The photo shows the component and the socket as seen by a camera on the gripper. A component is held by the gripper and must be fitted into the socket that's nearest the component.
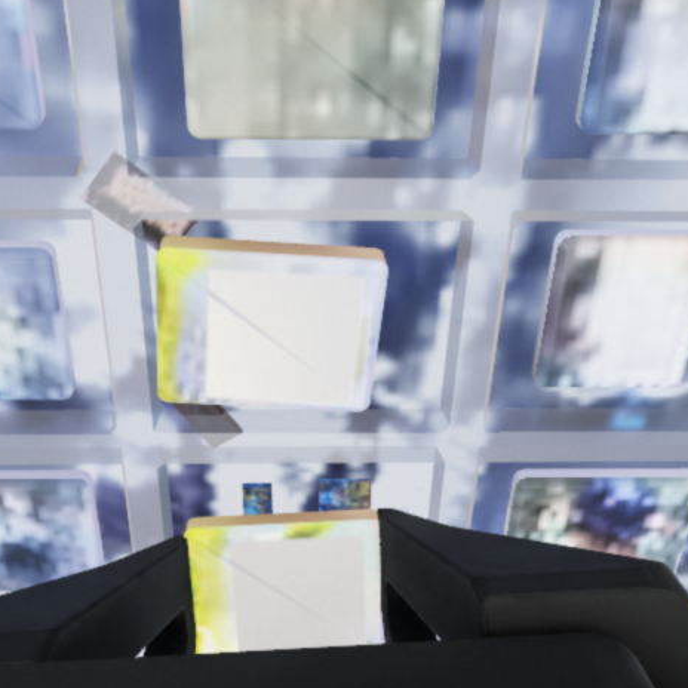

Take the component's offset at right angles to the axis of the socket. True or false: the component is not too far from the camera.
False

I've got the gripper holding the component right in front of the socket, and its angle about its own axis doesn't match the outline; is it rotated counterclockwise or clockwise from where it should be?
It's rotated 3° counterclockwise from where it should be.

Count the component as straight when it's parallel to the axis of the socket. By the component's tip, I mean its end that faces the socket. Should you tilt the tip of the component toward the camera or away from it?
toward

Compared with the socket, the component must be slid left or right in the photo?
Right
